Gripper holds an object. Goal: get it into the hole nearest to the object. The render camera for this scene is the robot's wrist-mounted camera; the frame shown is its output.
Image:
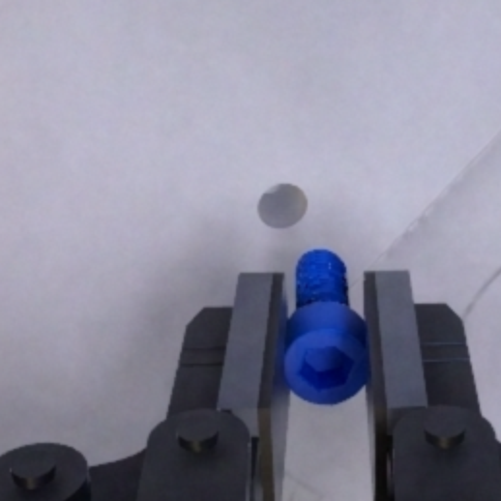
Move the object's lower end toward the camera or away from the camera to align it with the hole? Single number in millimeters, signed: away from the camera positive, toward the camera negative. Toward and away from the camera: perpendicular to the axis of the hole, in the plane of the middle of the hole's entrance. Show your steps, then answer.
Leading end at (320, 270), hole at (282, 206)
Gap along the axis ≈ 27.2 mm
Pushed straight in, it lands at (288, 193)
Its miss has a component of 9.8 px toward the camera
Scale that way ≈ 4.8 px/mm
Offset = 9.8 / 4.8 = 2.0 mm
So: 2.0

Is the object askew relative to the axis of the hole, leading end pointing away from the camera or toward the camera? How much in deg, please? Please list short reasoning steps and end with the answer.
Leading end at (320, 270)
20 mm back along its center line: (325, 336)
If it were straight, that would be at (349, 339)
The difference has a component of 10.8 px toward the camera
At about 5.5 px/mm, that's 10.8 / 5.5 = 2.0 mm
Its back end leans asin(2.0 / 20) = 6° that way, so its leading end points away from the camera
So: away, 6 degrees

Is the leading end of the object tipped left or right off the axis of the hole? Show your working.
Leading end at (320, 270)
20 mm back along its center line: (325, 336)
If it were straight, that would be at (349, 339)
The difference has a component of 21.3 px left
At about 6.72 px/mm, that's 21.3 / 6.72 = 3.2 mm
Its back end leans asin(3.2 / 20) = 9° that way, so its leading end points right
So: right
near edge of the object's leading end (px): (312, 249)
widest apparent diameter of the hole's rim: 50 px
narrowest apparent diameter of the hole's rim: 43 px
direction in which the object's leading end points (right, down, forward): [-0.04, -0.35, 0.94]
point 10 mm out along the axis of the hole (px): (293, 233)
